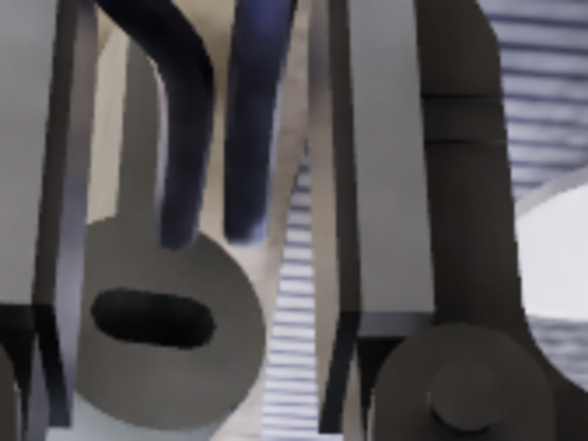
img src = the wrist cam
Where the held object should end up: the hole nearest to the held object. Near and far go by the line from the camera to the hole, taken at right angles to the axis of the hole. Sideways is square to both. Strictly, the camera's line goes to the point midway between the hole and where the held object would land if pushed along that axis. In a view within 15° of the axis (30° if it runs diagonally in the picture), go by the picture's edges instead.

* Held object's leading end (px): (209, 240)
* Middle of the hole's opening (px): (153, 318)
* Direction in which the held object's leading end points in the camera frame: [-0.04, 0.48, 0.88]
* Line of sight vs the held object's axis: 28.6 degrees

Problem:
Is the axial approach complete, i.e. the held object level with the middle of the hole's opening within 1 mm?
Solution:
No
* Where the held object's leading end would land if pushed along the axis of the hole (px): (171, 295)

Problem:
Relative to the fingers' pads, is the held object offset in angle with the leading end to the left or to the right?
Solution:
Left

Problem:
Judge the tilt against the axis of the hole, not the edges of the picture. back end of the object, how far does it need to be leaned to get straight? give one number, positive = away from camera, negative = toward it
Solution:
+8.1°

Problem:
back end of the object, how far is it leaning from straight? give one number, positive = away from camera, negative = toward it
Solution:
-8.1°

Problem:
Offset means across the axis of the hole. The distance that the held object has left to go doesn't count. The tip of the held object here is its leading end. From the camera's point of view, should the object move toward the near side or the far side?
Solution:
Toward the near side.

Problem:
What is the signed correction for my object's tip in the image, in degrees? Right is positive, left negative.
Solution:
-13.1°

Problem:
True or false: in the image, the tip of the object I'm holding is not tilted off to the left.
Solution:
True
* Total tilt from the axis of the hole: 15.4 degrees
